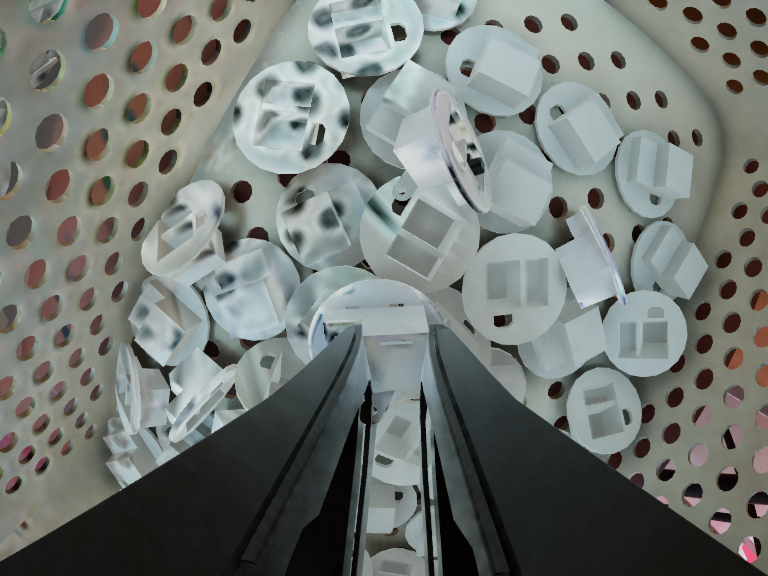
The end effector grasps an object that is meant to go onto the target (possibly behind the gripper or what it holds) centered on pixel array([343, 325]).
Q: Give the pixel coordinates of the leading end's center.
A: (377, 341)
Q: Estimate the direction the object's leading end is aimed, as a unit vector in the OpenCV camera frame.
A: [-0.03, -0.35, 0.94]
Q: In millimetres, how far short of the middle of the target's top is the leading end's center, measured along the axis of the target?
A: 14 mm
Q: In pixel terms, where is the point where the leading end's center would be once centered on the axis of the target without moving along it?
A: (338, 341)
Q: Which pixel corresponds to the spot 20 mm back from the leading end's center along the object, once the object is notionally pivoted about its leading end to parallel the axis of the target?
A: (379, 374)
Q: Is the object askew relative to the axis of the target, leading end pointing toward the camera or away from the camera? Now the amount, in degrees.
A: Toward, 10°
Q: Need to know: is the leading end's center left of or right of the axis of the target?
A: Right
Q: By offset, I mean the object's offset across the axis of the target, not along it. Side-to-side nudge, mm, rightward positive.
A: -9 mm
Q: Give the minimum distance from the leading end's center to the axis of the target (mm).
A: 10 mm
